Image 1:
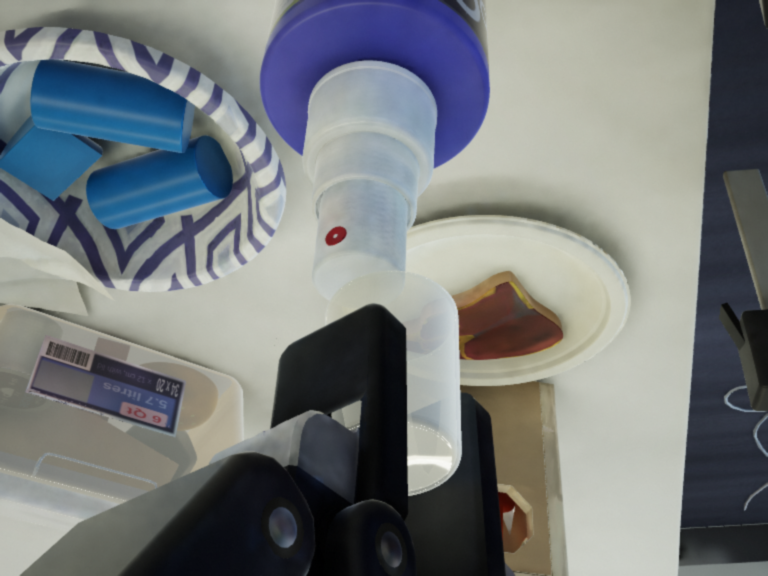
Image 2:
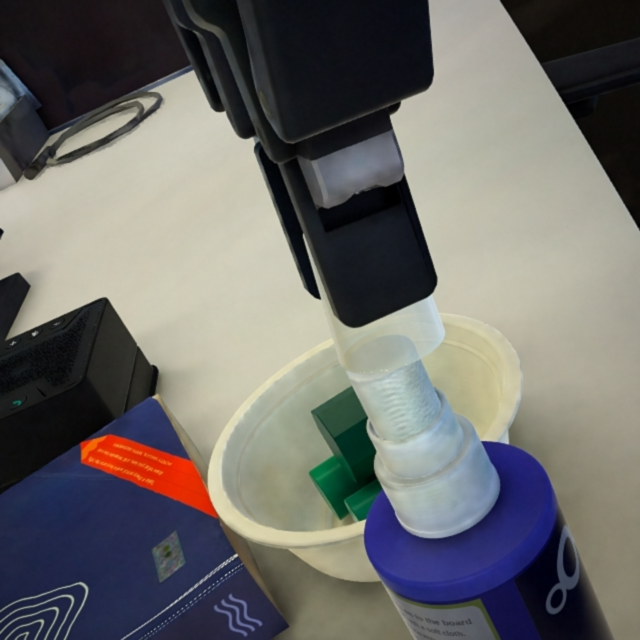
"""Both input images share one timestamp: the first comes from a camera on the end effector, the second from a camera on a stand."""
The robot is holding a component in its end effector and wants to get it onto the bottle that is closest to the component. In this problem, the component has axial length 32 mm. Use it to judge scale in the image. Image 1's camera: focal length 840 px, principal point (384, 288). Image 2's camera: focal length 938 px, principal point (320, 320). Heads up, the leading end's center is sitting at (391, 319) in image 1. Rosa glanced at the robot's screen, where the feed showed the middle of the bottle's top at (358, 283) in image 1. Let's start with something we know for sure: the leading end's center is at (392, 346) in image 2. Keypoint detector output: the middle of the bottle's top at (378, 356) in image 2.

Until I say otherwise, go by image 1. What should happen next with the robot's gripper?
Swing the component's back end 3° to the left and 10° further from the camera, pivoting on its leading end. Move the component 6.7 mm to the left and 3.9 mm nearer to the camera. Then guide it straight on.
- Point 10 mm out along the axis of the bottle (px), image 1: (353, 327)
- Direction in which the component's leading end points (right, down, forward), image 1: [0.00, -0.68, 0.74]
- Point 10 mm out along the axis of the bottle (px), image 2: (361, 322)
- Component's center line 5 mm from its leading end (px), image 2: (385, 326)
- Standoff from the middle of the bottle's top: 4.9 mm
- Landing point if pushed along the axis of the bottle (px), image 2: (400, 362)
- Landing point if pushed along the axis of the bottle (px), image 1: (392, 298)

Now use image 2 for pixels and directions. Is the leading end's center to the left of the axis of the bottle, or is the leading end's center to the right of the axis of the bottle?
Right
